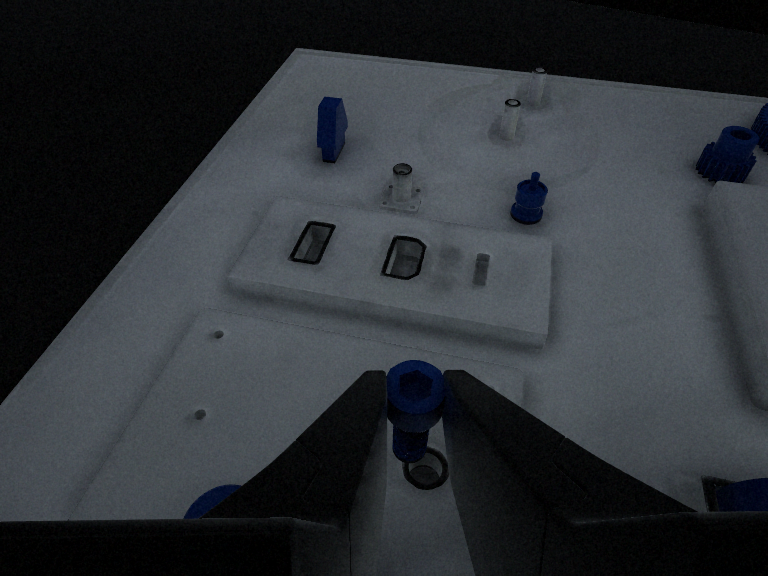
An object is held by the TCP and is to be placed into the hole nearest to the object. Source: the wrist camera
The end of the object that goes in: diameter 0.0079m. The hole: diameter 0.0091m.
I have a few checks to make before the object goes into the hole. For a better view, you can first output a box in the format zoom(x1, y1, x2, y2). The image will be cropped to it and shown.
zoom(270, 340, 500, 570)
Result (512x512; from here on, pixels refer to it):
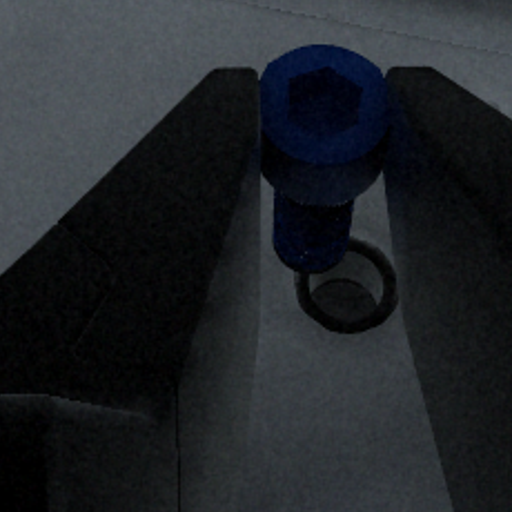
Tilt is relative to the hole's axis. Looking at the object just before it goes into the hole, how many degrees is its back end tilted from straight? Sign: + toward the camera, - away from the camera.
+2°
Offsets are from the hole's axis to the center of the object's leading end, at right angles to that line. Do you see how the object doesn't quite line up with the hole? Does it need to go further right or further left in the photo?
It needs to go further right.
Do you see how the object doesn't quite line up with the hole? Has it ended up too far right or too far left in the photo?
It's ended up too far left.
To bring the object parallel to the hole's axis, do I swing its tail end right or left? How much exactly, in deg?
left, 1°
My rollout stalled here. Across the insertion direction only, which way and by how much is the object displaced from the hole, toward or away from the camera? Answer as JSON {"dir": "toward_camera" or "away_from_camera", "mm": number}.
{"dir": "toward_camera", "mm": 6.9}
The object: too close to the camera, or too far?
Too close
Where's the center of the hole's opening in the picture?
[346, 283]
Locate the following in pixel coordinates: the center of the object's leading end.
[310, 239]
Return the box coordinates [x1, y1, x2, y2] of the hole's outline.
[308, 248, 383, 319]
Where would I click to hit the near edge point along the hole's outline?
[342, 320]
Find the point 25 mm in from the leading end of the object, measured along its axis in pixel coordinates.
[321, 117]
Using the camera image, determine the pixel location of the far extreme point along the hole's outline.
[349, 248]
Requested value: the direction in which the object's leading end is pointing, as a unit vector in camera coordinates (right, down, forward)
[-0.01, 0.66, 0.75]
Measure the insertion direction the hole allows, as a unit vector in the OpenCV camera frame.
[0.00, 0.68, 0.73]
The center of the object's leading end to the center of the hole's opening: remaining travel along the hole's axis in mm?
24.1 mm
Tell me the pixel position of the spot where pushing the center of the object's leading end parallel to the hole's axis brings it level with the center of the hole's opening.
[303, 332]
